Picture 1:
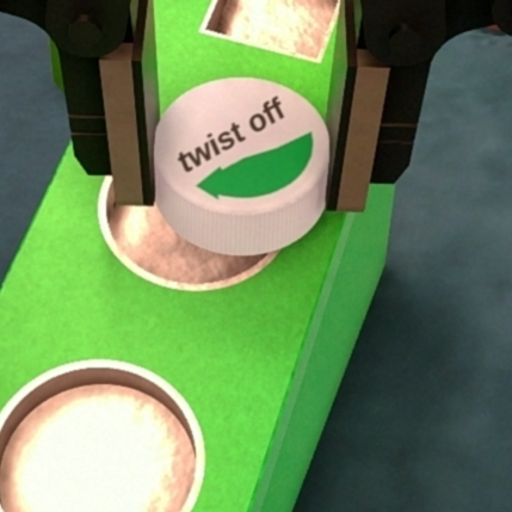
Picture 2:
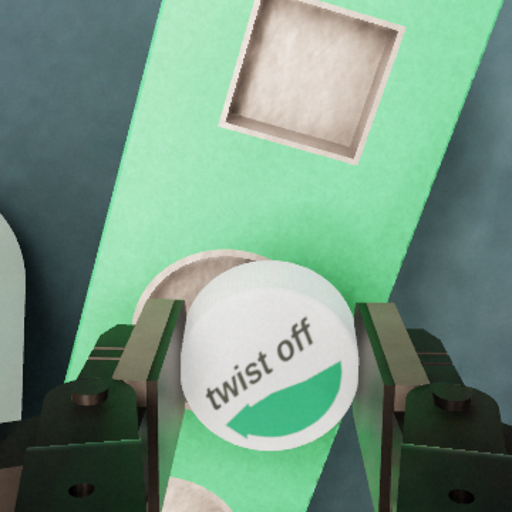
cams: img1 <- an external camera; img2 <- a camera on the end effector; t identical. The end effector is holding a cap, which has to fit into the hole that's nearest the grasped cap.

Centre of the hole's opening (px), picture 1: (196, 204)
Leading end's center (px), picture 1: (240, 183)
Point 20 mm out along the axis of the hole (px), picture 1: (195, 142)
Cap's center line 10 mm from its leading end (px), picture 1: (241, 149)
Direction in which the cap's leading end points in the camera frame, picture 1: [-0.01, 0.54, 0.84]
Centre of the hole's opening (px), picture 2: (227, 336)
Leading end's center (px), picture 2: (269, 341)
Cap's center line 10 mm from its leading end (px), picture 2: (269, 366)
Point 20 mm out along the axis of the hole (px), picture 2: (222, 395)
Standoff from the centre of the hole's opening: 4.9 mm
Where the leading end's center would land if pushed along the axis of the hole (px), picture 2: (269, 328)
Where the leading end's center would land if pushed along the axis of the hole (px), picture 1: (240, 198)
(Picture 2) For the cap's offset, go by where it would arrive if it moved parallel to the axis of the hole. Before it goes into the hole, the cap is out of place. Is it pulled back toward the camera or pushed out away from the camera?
Pulled back
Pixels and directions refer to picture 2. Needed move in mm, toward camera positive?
-2.1 mm
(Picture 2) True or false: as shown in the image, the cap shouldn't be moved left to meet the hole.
False
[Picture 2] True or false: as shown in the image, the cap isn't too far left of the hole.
True
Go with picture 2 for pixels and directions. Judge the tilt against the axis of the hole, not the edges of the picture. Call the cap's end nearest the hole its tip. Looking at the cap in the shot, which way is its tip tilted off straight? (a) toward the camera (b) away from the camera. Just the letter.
b
